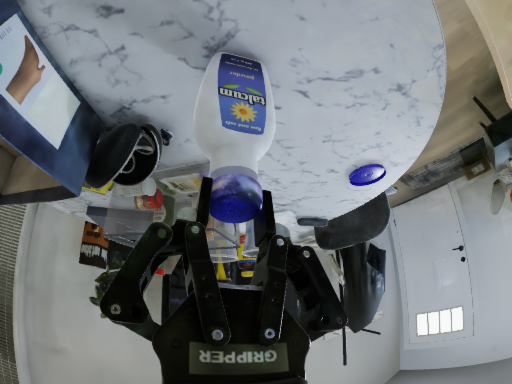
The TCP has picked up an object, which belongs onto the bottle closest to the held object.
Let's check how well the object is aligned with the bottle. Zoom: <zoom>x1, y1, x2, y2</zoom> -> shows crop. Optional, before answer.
<zoom>180, 140, 280, 240</zoom>
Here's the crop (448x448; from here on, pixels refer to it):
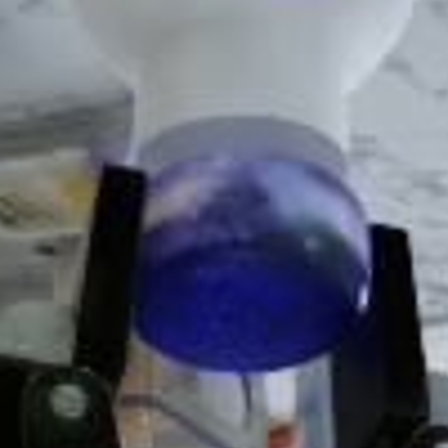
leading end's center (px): (244, 232)
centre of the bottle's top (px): (239, 173)
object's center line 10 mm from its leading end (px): (243, 282)
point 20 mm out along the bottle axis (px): (239, 284)
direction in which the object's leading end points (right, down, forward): [-0.04, -0.78, 0.62]
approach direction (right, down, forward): [-0.04, -0.91, 0.42]
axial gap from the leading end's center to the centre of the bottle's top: 11 mm
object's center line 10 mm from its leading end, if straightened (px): (244, 289)

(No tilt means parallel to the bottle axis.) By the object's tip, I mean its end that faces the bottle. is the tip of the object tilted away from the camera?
yes

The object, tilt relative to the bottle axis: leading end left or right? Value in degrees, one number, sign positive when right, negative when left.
1
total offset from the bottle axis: 1 mm
